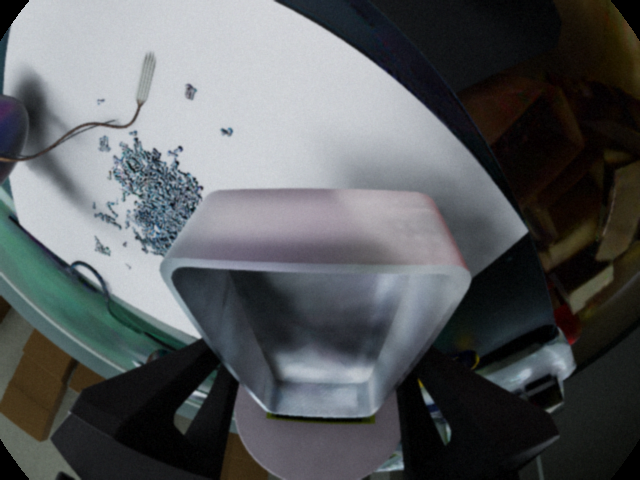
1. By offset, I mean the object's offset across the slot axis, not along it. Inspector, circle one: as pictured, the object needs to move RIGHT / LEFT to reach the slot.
Right

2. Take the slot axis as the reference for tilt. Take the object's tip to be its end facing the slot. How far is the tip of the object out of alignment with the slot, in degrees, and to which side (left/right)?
3 degrees, right

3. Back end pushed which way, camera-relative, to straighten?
Away from the camera.

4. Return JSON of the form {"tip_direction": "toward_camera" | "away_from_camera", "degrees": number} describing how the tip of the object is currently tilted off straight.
{"tip_direction": "away_from_camera", "degrees": 2}

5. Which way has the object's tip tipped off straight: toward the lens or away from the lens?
Away from the lens, by 2°.
